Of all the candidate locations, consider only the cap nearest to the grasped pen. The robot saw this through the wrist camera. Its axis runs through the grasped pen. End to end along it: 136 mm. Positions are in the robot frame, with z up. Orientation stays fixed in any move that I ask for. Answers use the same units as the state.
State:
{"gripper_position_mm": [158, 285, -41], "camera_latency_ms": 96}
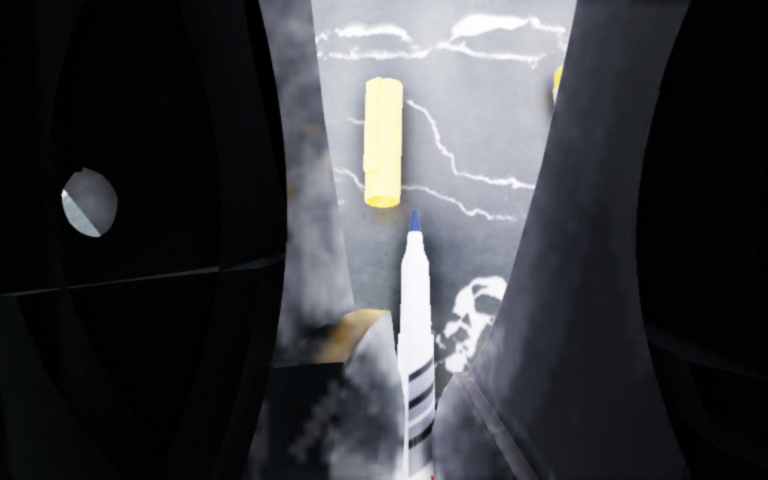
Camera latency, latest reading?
96 ms
